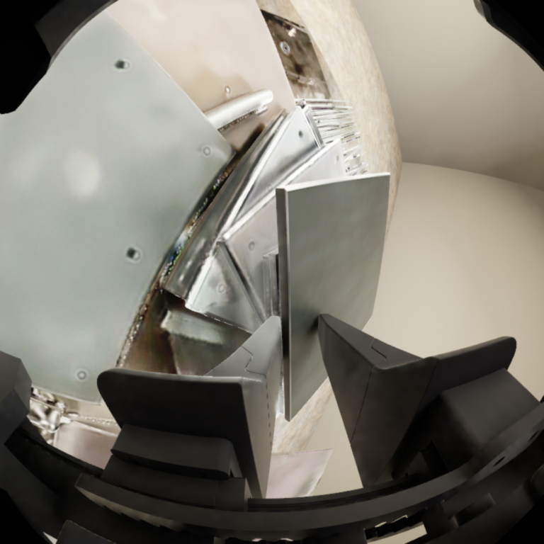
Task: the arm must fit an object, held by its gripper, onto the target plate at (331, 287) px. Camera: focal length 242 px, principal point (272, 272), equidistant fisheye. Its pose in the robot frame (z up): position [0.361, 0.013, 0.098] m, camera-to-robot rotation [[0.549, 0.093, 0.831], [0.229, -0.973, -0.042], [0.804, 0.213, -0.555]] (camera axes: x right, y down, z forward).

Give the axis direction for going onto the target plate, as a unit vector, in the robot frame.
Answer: [0.00, 0.00, -1.00]
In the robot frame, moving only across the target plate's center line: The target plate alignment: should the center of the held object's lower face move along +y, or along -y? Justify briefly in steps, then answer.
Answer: Move toward the bottom of the picture ≈ 3.9 mm, along [-0.04, -1.00, 0.00]
Move to the far side ≈ 21.2 mm, along [1.00, -0.04, 0.00]
y: 3.9 × -1.0 + 21.2 × -0.04 = -4.7 mm
Final answer: -y
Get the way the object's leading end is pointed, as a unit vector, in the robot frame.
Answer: [0.05, 0.05, -1.00]
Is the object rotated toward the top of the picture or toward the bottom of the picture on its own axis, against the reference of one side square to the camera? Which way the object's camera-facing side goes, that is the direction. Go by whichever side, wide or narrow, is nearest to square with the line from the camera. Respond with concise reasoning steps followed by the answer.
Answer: Across its leading end, its midline runs from (336, 358) to (354, 175)
Square to the camera, that would run from (313, 379) to (372, 187)
So it's rolled about 31° toward the bottom of the picture
Final answer: Down
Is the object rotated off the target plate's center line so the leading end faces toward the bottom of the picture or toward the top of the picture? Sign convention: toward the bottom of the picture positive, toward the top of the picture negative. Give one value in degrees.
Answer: -3
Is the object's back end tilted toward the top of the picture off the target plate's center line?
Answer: No
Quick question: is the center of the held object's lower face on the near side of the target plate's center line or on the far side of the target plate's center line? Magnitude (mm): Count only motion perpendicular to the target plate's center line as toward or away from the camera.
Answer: Near side, 21.2 mm
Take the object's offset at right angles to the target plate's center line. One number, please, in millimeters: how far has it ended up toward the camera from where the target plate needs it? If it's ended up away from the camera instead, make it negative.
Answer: +21.2 mm
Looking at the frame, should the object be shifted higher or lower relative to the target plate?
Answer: Lower
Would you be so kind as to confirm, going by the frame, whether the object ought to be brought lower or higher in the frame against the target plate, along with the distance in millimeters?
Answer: Lower, 3.9 mm
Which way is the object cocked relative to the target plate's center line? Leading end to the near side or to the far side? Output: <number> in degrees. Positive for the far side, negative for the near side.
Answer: +3
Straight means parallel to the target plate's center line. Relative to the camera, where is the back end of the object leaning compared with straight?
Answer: Toward the camera
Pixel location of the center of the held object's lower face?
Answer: (347, 284)
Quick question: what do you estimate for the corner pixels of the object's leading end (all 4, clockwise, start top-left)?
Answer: (274, 187), (385, 172), (368, 315), (284, 419)
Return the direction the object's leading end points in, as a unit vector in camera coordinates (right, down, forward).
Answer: [-0.76, -0.26, 0.59]
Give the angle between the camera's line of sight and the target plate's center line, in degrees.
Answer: 71°
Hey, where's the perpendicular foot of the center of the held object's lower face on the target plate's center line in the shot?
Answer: (354, 292)
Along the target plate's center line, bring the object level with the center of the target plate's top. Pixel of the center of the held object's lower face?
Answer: (321, 278)
